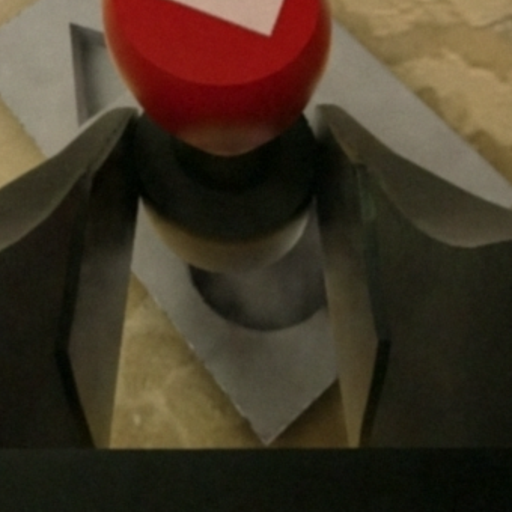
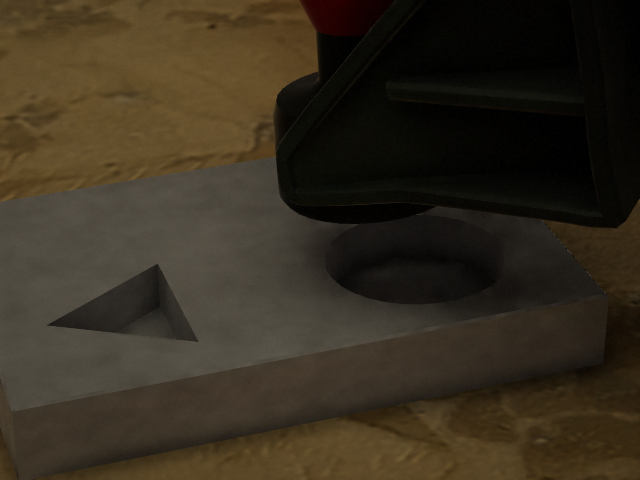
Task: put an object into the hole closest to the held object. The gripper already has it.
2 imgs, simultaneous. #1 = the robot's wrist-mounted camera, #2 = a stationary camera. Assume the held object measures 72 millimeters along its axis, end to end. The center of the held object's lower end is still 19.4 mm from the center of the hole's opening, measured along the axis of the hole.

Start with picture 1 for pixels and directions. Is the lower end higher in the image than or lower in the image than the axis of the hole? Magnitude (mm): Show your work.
Lower end at (225, 189), hole at (259, 244)
Gap along the axis ≈ 19.4 mm
Pushed straight in, it lands at (233, 210)
Its miss has a component of 34.4 px toward the top of the picture
Scale that way ≈ 4.07 px/mm
Offset = 34.4 / 4.07 = 8.5 mm
So: 8.5 mm higher
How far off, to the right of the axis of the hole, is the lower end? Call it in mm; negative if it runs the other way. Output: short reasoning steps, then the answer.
Lower end at (225, 189), hole at (259, 244)
Gap along the axis ≈ 19.4 mm
Pushed straight in, it lands at (233, 210)
Its miss has a component of 26.8 px to the left
Scale that way ≈ 4.07 px/mm
Offset = 26.8 / 4.07 = 6.6 mm
So: -6.6
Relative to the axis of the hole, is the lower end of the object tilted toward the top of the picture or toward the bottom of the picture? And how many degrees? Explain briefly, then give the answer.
Lower end at (225, 189)
50 mm back along its center line: (212, 74)
If it were straight, that would be at (195, 103)
The difference has a component of 29.3 px toward the top of the picture
At about 5.72 px/mm, that's 29.3 / 5.72 = 5.1 mm
Its top leans asin(5.1 / 50) = 6° that way, so its lower end points toward the bottom of the picture
So: 6 degrees down
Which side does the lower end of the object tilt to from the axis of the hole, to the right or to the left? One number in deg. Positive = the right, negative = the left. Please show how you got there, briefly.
Lower end at (225, 189)
50 mm back along its center line: (212, 74)
If it were straight, that would be at (195, 103)
The difference has a component of 15.9 px to the right
At about 6.2 px/mm, that's 15.9 / 6.2 = 2.6 mm
Its top leans asin(2.6 / 50) = 3° that way, so its lower end points to the left
So: -3
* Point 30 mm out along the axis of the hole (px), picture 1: (252, 214)
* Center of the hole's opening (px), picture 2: (416, 258)
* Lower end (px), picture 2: (371, 188)
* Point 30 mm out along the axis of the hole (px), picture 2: (419, 138)
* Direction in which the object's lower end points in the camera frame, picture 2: [0.08, 0.90, 0.44]
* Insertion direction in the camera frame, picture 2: [0.00, 0.86, 0.51]
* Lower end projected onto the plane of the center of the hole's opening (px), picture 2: (370, 265)
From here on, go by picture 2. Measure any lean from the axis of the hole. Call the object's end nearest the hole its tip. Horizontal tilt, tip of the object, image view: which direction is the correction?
Left
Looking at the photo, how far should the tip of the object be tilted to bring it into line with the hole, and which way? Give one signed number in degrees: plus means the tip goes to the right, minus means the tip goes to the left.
-5°
